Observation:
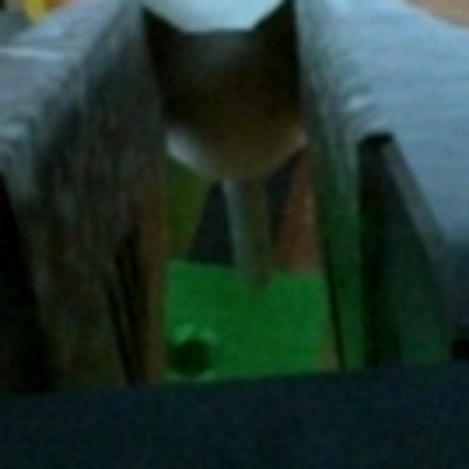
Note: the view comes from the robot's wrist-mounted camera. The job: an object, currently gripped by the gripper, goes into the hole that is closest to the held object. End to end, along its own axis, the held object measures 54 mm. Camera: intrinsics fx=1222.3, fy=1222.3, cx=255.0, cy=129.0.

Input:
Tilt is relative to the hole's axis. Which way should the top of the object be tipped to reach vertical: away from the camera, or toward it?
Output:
away
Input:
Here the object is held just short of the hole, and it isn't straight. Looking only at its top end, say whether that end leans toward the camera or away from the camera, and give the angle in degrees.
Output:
Toward the camera, 6°
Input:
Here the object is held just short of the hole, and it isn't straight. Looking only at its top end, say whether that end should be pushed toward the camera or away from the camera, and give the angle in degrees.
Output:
Away from the camera, 6°
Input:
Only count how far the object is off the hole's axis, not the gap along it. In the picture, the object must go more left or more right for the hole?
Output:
More left
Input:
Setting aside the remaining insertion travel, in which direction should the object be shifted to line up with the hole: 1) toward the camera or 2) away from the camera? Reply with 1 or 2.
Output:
1
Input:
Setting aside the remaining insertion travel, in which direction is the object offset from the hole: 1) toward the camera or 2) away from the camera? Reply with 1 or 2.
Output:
2
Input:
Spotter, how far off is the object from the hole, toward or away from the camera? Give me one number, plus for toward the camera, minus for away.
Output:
-4 mm
